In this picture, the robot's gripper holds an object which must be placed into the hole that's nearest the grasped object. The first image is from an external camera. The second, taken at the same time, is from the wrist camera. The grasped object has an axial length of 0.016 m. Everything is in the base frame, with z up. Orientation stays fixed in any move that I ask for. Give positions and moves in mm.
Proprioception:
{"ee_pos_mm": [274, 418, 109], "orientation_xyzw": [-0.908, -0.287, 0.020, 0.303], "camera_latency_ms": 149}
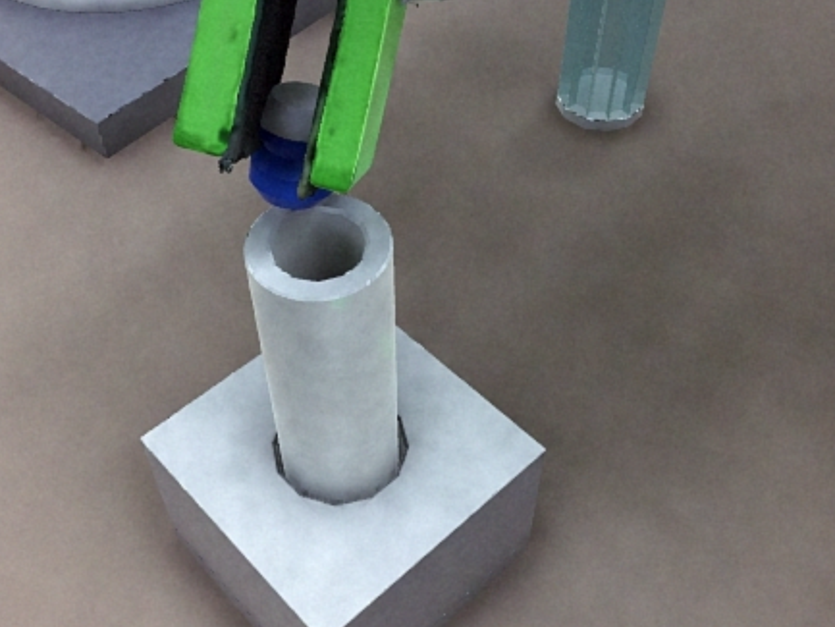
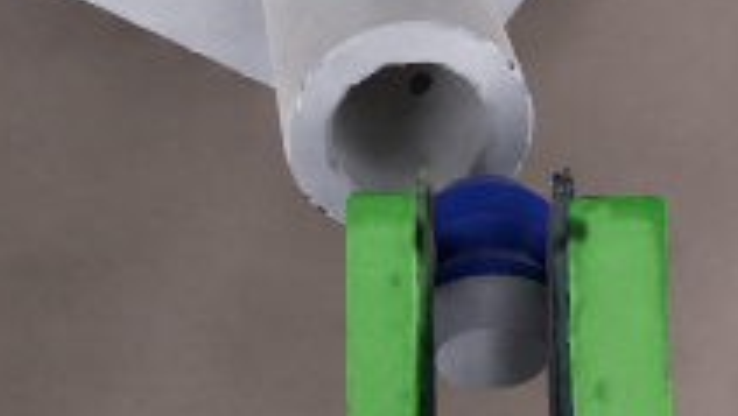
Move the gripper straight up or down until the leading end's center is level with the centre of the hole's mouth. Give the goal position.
[274, 418, 107]
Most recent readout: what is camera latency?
149 ms
